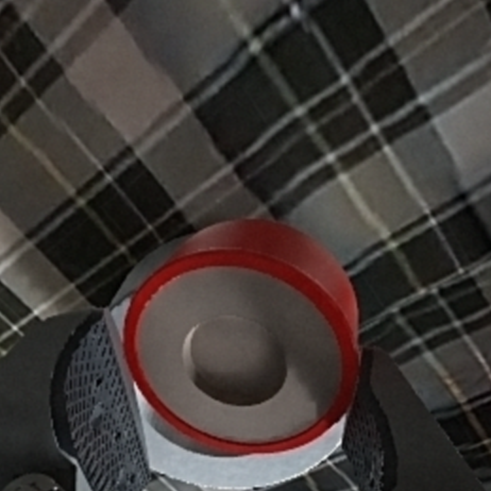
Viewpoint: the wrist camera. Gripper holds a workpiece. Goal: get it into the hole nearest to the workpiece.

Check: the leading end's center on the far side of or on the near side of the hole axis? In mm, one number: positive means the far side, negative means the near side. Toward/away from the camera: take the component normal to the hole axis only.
-32.6

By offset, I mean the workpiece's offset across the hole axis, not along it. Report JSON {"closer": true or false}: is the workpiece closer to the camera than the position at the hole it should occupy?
{"closer": true}

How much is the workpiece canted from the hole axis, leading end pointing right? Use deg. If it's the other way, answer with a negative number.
9
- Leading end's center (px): [253, 313]
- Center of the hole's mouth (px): [217, 396]
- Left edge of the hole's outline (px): [133, 385]
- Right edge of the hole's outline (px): [303, 406]
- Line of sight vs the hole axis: 40°
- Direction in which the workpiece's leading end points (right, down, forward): [0.28, -0.48, 0.83]
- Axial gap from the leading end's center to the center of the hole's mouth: 4.4 mm
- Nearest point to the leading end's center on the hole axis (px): [216, 405]
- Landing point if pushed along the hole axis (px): [254, 306]
